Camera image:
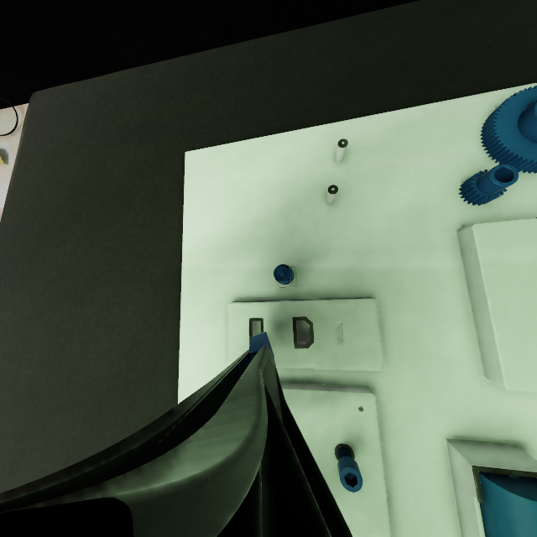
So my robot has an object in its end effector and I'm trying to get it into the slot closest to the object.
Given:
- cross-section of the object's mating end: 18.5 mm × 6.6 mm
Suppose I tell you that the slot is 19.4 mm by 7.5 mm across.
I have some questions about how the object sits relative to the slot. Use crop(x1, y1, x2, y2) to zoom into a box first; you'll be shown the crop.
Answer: crop(220, 300, 320, 400)
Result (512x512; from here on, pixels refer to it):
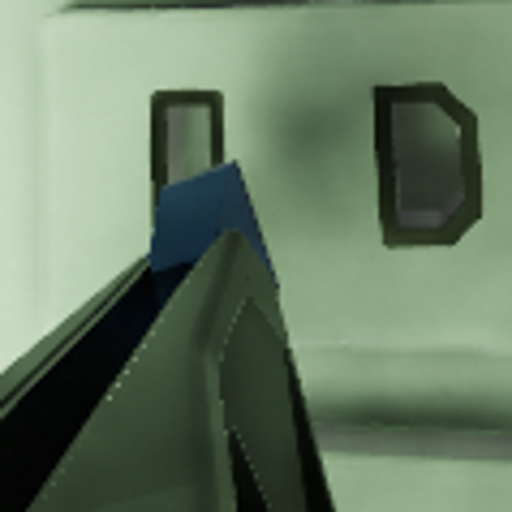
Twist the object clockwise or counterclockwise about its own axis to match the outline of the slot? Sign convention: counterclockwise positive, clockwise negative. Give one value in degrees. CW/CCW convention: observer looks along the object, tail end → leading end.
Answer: -17
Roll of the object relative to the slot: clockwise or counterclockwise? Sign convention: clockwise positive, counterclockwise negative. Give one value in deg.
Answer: -17
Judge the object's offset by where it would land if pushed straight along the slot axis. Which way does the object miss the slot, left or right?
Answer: right
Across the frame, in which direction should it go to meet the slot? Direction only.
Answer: left
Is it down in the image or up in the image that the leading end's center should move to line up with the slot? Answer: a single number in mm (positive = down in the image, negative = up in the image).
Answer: -6
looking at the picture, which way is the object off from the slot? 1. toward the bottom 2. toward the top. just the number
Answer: 1
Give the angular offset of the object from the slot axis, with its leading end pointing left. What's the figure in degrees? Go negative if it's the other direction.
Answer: 0
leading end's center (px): (237, 229)
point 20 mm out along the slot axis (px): (151, 199)
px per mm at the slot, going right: 6.2
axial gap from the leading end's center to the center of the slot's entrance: 12 mm
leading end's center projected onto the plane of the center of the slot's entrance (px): (252, 208)
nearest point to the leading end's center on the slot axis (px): (168, 186)
